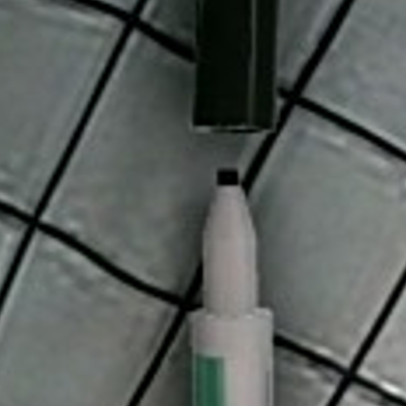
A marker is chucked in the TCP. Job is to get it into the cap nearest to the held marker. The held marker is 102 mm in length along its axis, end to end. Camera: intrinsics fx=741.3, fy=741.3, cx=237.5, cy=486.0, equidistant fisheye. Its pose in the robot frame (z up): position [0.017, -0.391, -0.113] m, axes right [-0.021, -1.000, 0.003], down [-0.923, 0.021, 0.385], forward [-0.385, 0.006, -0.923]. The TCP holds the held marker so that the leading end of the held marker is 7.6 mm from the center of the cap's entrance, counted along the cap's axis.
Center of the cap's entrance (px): [233, 130]
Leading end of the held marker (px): [228, 169]
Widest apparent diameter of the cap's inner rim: 55 px
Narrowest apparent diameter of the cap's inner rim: 5 px
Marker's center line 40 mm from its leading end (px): [232, 376]
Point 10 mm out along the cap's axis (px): [231, 182]
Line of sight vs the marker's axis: 87°
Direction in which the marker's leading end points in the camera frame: [-0.02, -0.93, -0.37]
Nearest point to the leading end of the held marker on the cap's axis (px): [232, 169]
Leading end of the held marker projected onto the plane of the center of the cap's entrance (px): [229, 130]
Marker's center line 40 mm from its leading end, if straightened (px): [221, 375]
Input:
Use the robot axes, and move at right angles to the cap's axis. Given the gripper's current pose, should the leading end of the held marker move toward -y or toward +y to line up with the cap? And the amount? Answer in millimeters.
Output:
-y, 1 mm
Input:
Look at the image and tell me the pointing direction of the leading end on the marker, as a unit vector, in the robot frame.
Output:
[1.00, 0.00, -0.02]
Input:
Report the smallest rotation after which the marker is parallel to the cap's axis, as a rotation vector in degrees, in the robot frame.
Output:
[0, -1, -3]
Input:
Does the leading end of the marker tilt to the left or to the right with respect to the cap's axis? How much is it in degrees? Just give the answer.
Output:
Left, 3°
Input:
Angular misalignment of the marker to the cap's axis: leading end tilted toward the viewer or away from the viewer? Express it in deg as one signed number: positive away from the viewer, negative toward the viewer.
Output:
1
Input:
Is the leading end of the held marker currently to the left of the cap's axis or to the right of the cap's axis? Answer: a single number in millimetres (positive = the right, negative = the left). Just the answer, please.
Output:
-1
